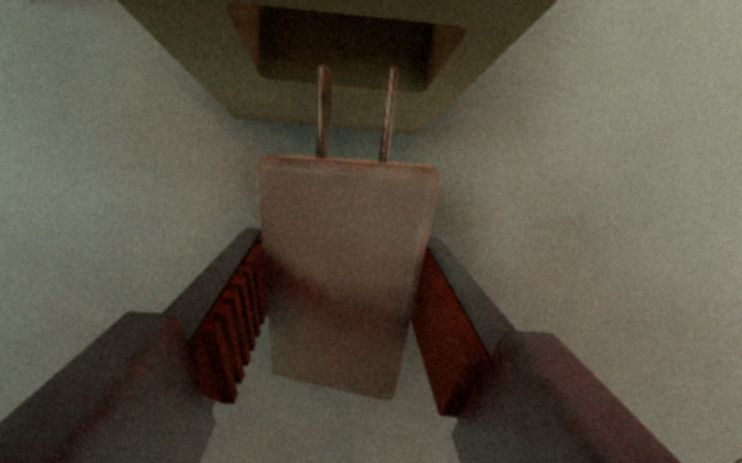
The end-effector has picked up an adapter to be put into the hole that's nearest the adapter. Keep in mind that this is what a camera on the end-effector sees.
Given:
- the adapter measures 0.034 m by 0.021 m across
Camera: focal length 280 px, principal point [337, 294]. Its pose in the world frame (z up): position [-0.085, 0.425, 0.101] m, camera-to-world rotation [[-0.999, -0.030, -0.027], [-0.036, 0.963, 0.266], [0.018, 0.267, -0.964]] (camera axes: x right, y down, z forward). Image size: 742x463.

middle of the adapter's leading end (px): [359, 68]
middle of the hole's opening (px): [345, 58]
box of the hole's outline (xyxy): [221, 1, 471, 93]
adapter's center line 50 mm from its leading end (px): [342, 307]
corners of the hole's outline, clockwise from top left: [221, 1], [471, 27], [423, 93], [261, 78]
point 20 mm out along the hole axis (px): [336, 177]
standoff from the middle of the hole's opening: 1.3 mm
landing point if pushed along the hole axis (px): [359, 59]
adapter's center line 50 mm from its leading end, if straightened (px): [338, 326]
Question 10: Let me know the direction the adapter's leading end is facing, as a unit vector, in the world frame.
[-0.02, -0.98, 0.21]
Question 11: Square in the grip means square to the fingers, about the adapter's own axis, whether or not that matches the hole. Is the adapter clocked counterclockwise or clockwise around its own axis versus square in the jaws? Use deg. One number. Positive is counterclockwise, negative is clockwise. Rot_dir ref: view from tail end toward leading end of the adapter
+12.3
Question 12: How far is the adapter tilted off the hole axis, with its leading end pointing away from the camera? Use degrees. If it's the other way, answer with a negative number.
-12.4
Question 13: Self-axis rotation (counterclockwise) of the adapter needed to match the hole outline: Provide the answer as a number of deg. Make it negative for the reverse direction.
-13.3
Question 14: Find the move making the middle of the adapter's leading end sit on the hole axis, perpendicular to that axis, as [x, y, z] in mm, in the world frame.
[2.7, -0.1, 0.0]
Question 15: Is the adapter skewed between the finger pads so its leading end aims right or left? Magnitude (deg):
right, 0.2°
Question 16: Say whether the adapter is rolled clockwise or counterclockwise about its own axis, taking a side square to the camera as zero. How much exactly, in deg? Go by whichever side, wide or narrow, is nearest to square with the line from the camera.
counterclockwise, 10.4°
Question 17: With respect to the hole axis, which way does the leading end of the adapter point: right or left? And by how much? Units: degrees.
left, 1.0°
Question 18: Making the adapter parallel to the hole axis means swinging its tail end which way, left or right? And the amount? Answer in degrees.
left, 1.0°
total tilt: 12.5°
